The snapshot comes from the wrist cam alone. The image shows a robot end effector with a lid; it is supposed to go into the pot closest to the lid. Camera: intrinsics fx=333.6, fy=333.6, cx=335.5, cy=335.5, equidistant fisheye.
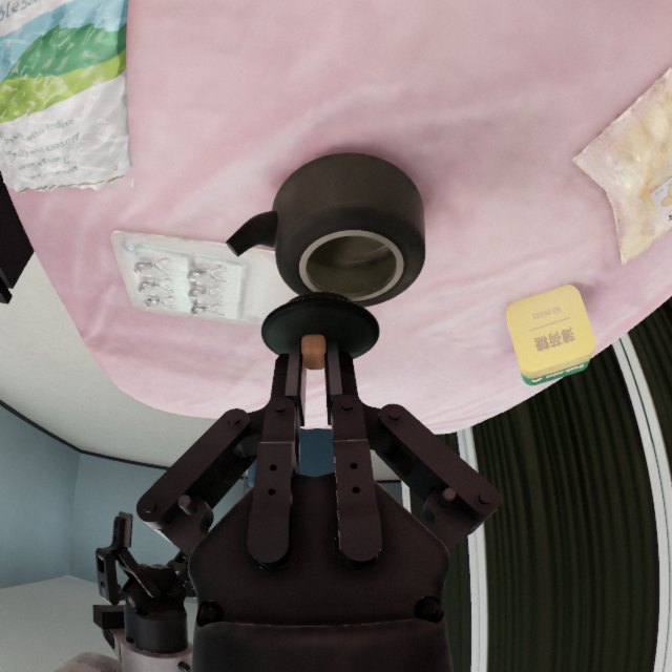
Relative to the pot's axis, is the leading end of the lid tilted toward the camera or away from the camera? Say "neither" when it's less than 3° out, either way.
neither
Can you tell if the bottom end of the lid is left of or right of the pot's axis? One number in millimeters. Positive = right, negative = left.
-17.6
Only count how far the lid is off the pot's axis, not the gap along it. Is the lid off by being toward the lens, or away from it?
Away from the lens, 7.9 mm.
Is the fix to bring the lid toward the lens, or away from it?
Toward the lens, 7.9 mm.
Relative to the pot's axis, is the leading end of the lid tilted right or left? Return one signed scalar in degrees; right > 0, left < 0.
-0.6
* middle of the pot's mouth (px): (351, 270)
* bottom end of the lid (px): (320, 316)
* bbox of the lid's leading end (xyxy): [280, 291, 360, 337]
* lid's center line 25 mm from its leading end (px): (320, 358)
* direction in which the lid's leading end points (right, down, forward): [-0.03, -0.85, 0.53]
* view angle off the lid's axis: 54.6°
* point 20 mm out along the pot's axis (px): (353, 298)
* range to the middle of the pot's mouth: 18.6 cm
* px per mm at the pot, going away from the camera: 1.2
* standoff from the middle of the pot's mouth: 25.4 mm
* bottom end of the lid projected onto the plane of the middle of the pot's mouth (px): (320, 280)
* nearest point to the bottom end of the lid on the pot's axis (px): (354, 306)
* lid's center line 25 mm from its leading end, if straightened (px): (320, 358)
